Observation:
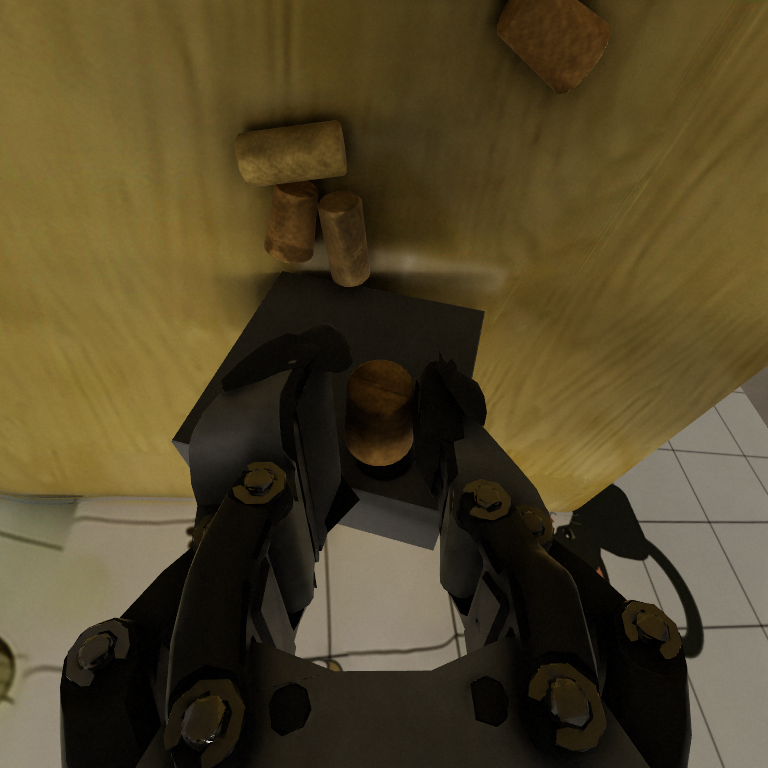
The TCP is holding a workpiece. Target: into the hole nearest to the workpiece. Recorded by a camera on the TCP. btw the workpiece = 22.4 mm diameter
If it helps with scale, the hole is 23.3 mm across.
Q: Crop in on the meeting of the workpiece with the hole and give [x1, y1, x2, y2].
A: [250, 330, 500, 580]
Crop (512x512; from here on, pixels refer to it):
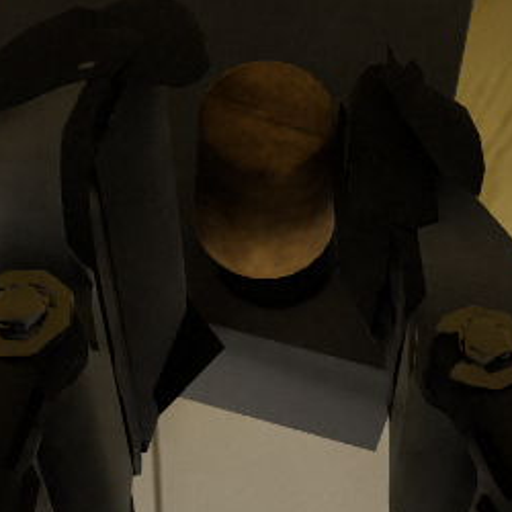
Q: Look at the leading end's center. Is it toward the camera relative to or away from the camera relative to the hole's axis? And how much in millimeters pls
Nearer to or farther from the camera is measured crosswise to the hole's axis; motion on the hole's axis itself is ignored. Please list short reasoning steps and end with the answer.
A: Leading end at (264, 213), hole at (274, 248)
Gap along the axis ≈ 22.0 mm
Pushed straight in, it lands at (262, 277)
Its miss has a component of 29.1 px toward the camera
Scale that way ≈ 4.97 px/mm
Offset = 29.1 / 4.97 = 5.9 mm
=> toward, 5.9 mm
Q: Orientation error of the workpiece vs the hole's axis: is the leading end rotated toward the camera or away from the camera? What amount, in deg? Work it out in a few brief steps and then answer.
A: If it were straight, the workpiece would be seen about 31° from end-on
It's seen about 25° from end-on
Its tail end leans 31 - 25 = 6° toward the camera, so its leading end points away from the camera
=> away, 6 deg
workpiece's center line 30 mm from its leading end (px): (266, 116)
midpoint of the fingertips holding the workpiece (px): (263, 108)
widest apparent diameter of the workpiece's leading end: 142 px
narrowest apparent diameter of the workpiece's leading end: 129 px
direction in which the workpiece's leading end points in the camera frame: [-0.02, 0.52, 0.85]
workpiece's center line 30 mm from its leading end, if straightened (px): (267, 95)
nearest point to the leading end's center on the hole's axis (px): (277, 182)
